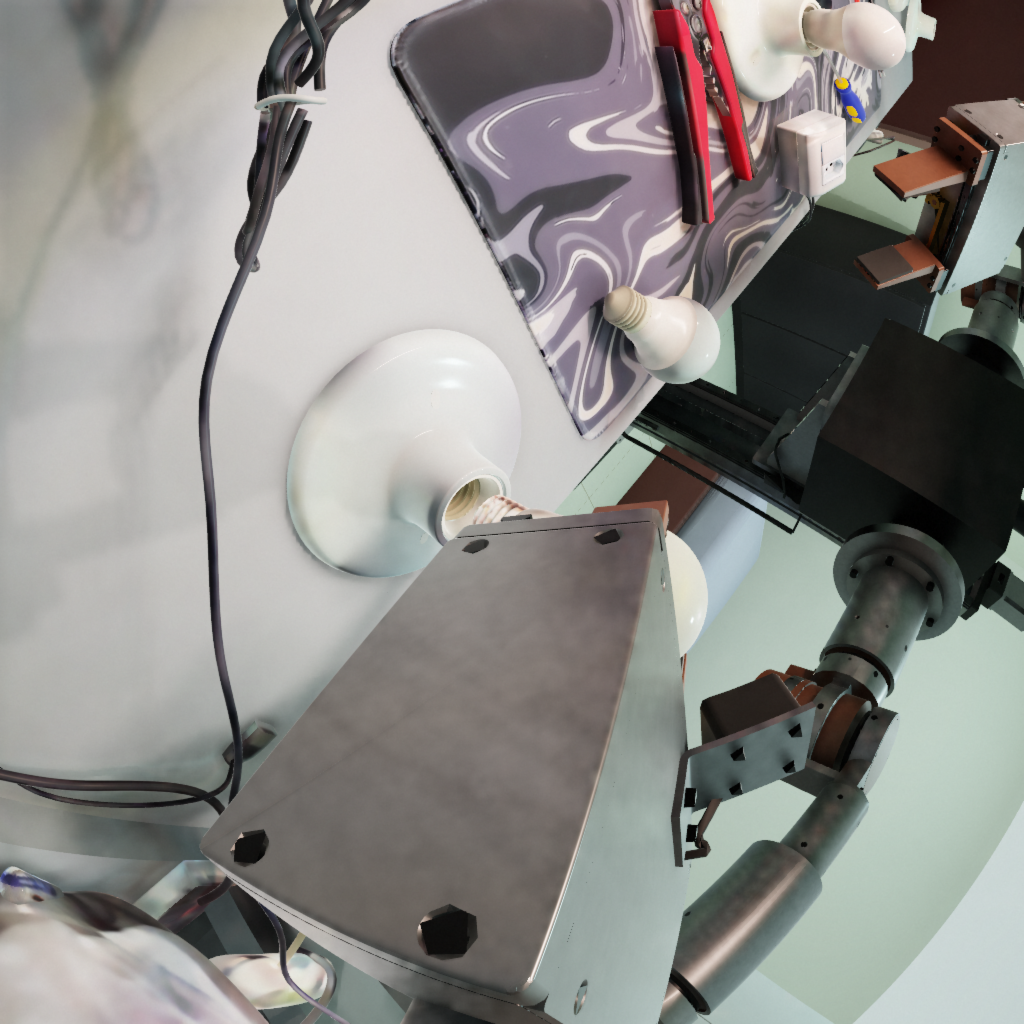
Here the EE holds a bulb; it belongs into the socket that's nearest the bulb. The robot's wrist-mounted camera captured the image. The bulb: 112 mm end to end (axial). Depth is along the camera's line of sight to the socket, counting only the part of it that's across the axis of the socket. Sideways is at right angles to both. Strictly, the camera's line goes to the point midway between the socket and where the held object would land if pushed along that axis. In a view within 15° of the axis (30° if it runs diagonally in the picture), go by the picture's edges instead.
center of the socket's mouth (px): (475, 510)
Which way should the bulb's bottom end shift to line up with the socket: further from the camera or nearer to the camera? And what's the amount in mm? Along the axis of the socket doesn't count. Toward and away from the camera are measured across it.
0 mm
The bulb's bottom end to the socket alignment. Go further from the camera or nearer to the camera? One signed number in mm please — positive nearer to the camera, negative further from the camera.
0
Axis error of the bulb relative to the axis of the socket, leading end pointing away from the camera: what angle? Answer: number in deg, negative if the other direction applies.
-1
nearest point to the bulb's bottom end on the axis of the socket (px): (478, 513)
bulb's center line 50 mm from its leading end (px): (564, 562)
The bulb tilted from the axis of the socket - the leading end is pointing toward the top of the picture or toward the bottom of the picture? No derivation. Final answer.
down
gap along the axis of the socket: 3 mm
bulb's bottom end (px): (479, 513)
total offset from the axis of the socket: 0 mm
